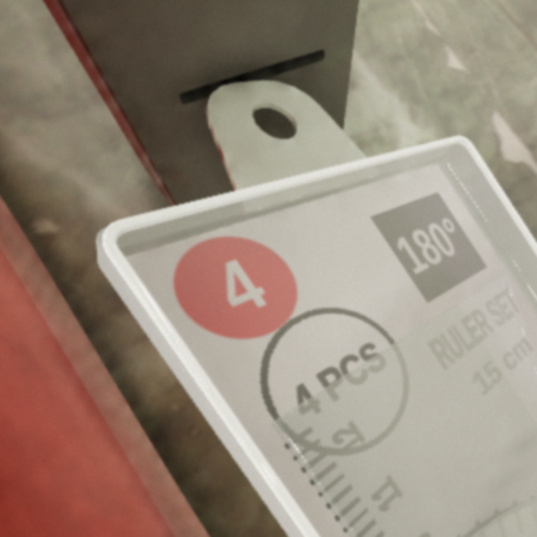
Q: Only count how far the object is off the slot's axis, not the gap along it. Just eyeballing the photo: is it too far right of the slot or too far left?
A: It's too far left.
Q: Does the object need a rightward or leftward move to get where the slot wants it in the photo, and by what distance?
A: Rightward, 2.0 mm
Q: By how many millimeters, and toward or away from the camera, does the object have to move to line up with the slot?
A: 4.3 mm away from the camera.
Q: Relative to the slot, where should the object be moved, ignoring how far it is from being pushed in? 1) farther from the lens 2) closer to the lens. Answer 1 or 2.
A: 1
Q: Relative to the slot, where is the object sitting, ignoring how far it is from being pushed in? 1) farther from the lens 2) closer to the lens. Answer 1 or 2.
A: 2
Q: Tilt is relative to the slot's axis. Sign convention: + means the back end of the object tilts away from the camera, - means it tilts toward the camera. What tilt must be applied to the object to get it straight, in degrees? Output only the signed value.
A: -1.7
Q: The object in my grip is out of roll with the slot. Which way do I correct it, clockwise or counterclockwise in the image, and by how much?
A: Counterclockwise, by 18.4°.
